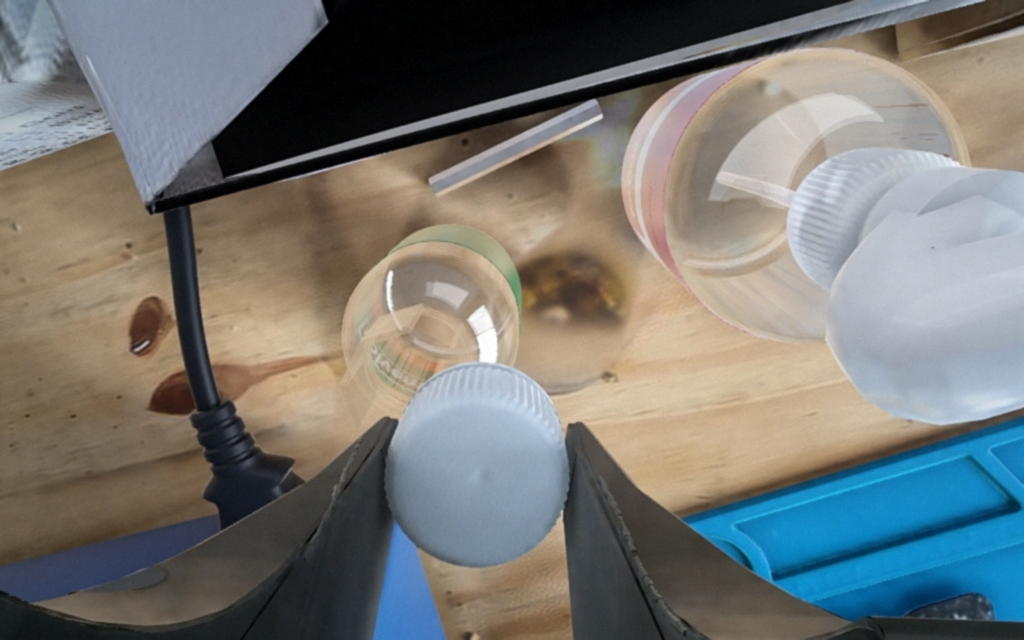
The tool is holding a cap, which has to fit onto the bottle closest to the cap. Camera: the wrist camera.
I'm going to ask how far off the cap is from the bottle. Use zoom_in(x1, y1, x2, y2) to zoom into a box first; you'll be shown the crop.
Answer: zoom_in(260, 190, 710, 640)
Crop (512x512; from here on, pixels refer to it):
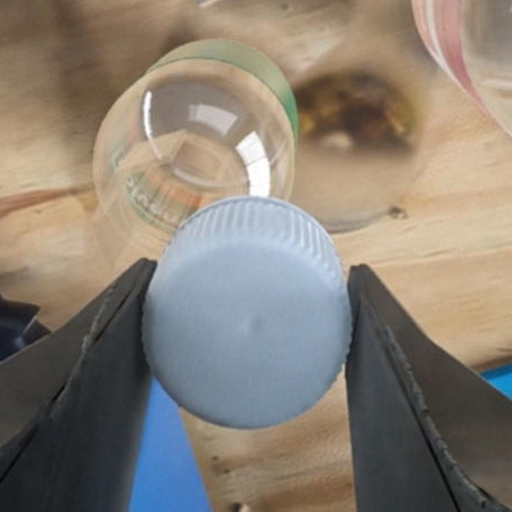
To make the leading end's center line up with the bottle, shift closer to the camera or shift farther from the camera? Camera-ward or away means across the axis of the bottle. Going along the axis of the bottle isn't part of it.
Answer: closer
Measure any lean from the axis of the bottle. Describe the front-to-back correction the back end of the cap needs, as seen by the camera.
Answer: Leaning away from the camera
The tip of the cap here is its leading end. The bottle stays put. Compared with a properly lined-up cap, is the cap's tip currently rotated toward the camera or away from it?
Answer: The tip is rotated 5° away from the camera.
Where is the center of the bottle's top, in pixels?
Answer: [164, 227]
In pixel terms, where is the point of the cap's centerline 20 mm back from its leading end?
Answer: [246, 326]
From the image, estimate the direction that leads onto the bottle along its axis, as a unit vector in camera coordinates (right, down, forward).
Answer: [0.01, -0.24, 0.97]
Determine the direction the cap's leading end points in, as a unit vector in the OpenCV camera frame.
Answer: [-0.01, -0.16, 0.99]
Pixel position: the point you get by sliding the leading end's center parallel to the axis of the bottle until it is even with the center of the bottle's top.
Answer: [253, 269]
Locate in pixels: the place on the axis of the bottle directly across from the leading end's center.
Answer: [158, 240]
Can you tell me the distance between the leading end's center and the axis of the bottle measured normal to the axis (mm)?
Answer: 17.5 mm
